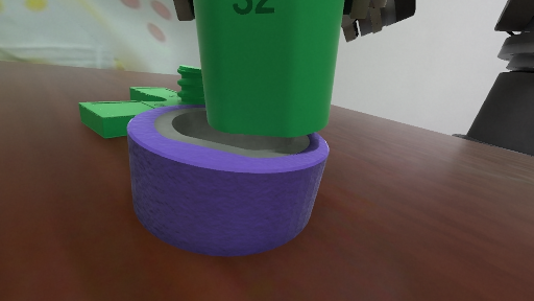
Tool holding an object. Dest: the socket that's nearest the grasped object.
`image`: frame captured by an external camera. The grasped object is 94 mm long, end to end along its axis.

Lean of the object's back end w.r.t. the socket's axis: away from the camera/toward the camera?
toward
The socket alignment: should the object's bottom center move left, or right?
left
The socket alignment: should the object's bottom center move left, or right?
left
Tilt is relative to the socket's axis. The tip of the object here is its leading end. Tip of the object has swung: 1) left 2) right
2
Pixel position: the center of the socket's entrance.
(236, 126)
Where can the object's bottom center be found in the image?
(267, 116)
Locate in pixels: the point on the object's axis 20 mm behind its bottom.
(268, 55)
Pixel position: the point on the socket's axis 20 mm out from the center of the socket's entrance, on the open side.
(243, 68)
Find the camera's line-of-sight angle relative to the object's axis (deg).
74
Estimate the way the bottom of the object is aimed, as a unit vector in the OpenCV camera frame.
[0.00, 0.90, 0.43]
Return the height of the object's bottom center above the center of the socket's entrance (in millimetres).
5.7
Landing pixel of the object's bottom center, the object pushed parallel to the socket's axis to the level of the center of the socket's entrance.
(265, 131)
